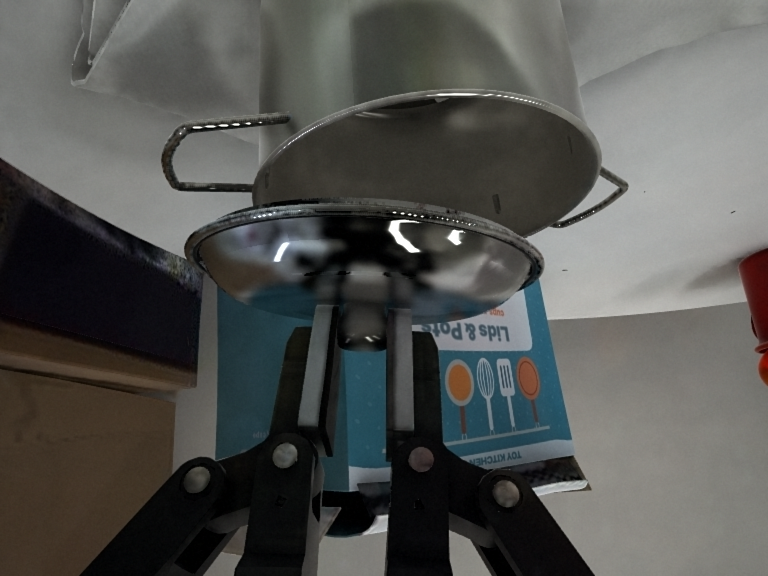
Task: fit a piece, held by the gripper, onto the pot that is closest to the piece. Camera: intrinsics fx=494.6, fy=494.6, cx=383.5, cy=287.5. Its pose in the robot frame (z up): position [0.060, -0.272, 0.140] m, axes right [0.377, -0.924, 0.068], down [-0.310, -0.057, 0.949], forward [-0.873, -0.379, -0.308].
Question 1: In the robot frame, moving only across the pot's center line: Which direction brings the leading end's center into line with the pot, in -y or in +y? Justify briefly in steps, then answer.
Move right ≈ 17.4 mm, along [0.43, -0.90, 0.00]
Move away from the camera ≈ -9.7 mm, along [-0.90, -0.43, 0.00]
y: 17.4 × -0.9 + -9.7 × -0.43 = -11.5 mm
Answer: -y
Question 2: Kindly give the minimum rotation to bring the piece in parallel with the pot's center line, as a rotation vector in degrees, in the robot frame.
[4, 6, 0]
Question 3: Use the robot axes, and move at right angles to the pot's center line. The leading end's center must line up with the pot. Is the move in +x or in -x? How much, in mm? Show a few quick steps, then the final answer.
Move right ≈ 17.4 mm, along [0.43, -0.90, 0.00]
Move away from the camera ≈ -9.7 mm, along [-0.90, -0.43, 0.00]
x: 17.4 × 0.43 + -9.7 × -0.9 = 16.2 mm
Answer: +x, 16.2 mm
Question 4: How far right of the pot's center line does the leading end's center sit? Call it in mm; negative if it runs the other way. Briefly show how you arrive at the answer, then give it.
Leading end at (366, 261), pot at (423, 207)
Gap along the axis ≈ 10.9 mm
Pushed straight on, it lands at (364, 227)
Its miss has a component of 60.5 px left
Scale that way ≈ 3.48 px/mm
Offset = 60.5 / 3.48 = 17.4 mm
Answer: -17.4
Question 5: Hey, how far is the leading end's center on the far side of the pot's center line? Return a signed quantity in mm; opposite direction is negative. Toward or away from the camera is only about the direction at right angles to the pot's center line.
9.7
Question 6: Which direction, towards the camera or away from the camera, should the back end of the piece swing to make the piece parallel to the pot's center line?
Towards
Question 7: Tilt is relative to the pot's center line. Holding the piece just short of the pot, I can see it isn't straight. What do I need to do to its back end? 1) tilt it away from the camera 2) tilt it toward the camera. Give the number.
2
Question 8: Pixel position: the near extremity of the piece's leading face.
(346, 197)
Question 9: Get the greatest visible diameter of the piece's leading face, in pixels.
329 px
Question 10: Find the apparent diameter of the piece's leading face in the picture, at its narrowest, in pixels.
97 px
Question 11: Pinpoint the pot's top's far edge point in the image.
(420, 265)
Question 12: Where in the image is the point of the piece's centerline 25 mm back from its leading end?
(362, 347)
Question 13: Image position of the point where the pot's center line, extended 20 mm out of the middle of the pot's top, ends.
(430, 275)
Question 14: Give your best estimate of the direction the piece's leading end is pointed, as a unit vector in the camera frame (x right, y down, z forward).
[0.03, -0.97, 0.23]
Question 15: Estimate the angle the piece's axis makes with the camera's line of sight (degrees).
74°
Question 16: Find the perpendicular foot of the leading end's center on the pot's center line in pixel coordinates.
(427, 243)
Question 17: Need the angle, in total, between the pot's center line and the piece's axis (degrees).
7°
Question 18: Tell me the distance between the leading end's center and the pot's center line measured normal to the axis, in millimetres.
19.9 mm
